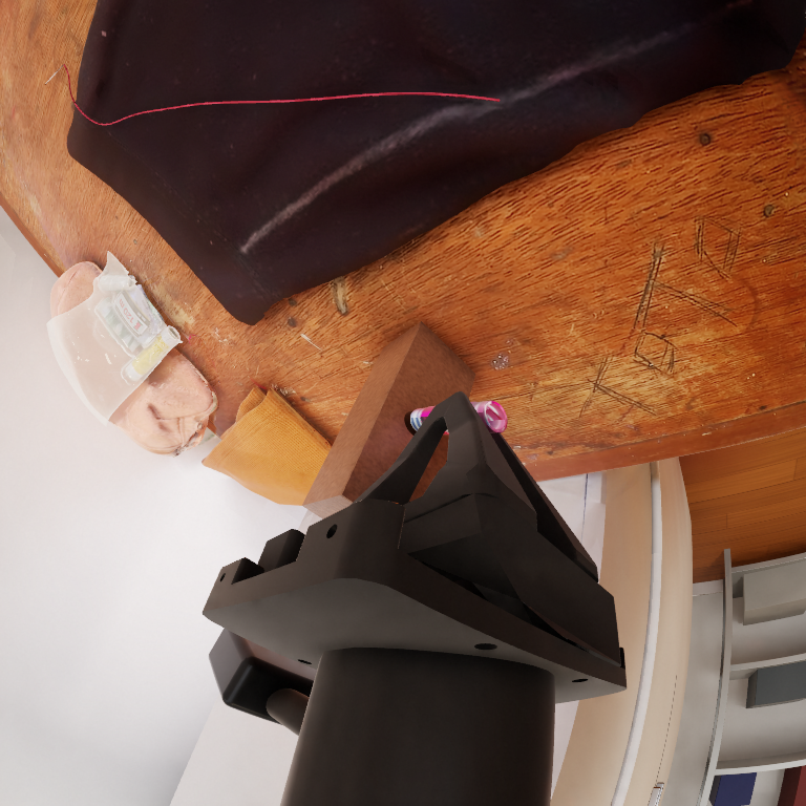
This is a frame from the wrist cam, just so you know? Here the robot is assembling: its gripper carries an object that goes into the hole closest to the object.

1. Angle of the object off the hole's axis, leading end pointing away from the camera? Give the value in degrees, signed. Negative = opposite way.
16

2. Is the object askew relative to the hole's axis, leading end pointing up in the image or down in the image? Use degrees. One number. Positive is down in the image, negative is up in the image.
-11

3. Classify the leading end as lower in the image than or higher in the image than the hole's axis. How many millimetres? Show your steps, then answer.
Leading end at (421, 421), hole at (416, 424)
Gap along the axis ≈ 4.1 mm
Pushed straight in, it lands at (415, 423)
Its miss has a component of 1.5 px up in the image
Scale that way ≈ 2.16 px/mm
Offset = 1.5 / 2.16 = 0.7 mm
=> Higher, 0.7 mm

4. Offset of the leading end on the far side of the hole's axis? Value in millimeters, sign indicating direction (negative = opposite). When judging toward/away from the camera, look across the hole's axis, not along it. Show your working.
Leading end at (421, 421), hole at (416, 424)
Gap along the axis ≈ 4.1 mm
Pushed straight in, it lands at (415, 423)
Its miss has a component of 0.7 px closer to the camera
Scale that way ≈ 1.51 px/mm
Offset = 0.7 / 1.51 = 0.5 mm
=> -0.5
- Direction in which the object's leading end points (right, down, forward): [-0.49, 0.07, 0.87]
